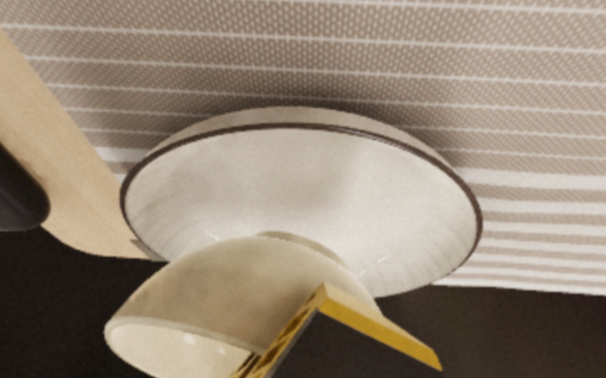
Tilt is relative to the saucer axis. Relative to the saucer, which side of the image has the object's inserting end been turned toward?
Right

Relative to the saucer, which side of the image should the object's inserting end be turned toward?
Left

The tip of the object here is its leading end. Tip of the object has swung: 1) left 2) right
2

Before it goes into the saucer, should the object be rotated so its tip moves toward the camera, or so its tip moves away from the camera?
It should be rotated so its tip moves toward the camera.

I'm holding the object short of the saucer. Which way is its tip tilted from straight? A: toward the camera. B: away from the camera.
B

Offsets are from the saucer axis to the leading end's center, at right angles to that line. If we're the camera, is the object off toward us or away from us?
toward us

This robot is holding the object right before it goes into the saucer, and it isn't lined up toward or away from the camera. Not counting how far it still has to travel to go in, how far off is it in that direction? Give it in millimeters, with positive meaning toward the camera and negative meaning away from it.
+9 mm
